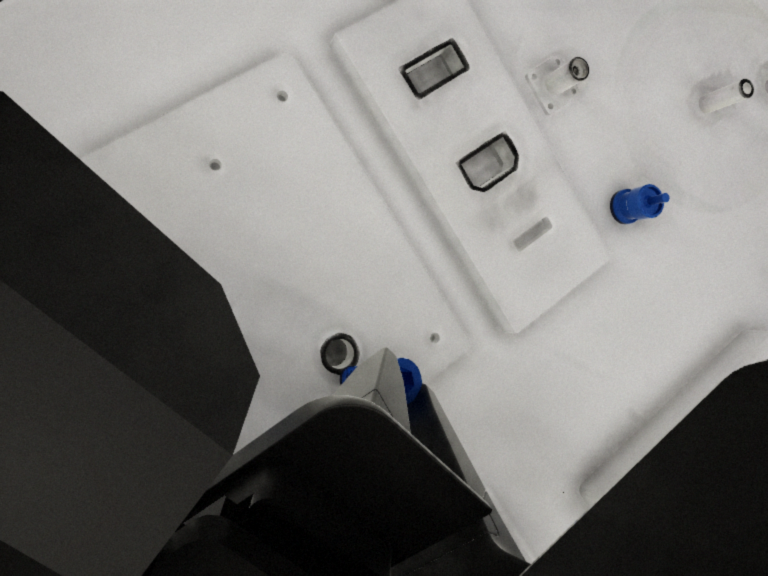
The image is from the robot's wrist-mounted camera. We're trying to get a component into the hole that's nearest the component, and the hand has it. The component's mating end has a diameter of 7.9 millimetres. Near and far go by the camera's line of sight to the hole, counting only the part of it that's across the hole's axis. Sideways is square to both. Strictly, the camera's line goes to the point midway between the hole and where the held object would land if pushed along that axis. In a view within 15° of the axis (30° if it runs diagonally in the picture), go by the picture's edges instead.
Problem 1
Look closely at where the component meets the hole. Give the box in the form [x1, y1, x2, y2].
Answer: [290, 320, 440, 470]
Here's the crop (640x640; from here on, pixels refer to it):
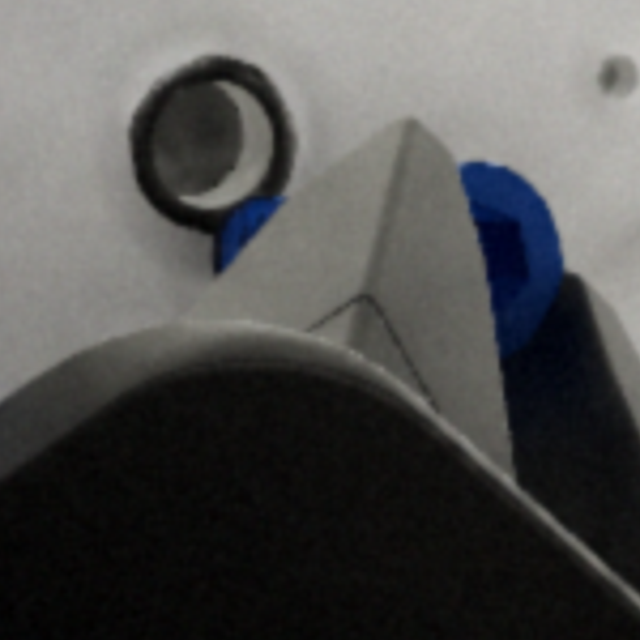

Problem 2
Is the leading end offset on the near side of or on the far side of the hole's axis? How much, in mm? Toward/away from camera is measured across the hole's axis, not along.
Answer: 5 mm to the far side

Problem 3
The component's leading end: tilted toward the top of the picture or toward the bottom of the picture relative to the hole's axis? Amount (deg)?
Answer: 10° down

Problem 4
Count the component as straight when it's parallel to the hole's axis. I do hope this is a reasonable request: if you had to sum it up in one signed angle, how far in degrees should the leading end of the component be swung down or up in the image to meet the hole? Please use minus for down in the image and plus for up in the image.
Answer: +10°

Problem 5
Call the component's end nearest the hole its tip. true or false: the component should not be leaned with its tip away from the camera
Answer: false

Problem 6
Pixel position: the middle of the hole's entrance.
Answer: (213, 144)

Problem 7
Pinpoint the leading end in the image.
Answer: (258, 253)

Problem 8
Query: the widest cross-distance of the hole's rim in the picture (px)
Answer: 128

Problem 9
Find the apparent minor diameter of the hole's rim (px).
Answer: 121

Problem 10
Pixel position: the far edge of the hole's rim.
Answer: (271, 166)

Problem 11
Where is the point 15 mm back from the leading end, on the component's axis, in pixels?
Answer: (372, 257)

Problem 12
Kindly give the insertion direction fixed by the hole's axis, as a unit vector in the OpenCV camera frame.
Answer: [-0.32, 0.03, 0.95]

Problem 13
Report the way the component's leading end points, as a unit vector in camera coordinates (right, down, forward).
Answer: [-0.55, 0.11, 0.83]

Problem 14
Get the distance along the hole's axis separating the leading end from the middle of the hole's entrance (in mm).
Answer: 5

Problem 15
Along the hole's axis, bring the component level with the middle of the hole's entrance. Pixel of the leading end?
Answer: (241, 245)
